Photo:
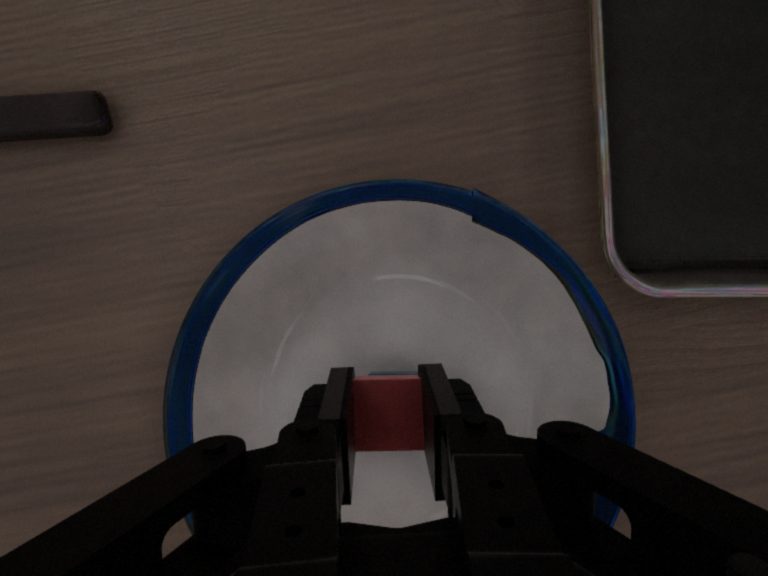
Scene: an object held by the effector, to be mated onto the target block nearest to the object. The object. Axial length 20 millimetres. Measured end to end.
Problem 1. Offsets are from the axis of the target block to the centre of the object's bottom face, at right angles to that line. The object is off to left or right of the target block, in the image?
Left

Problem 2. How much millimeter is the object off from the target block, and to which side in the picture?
3.7 mm to the left

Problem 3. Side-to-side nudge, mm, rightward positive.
3.7 mm
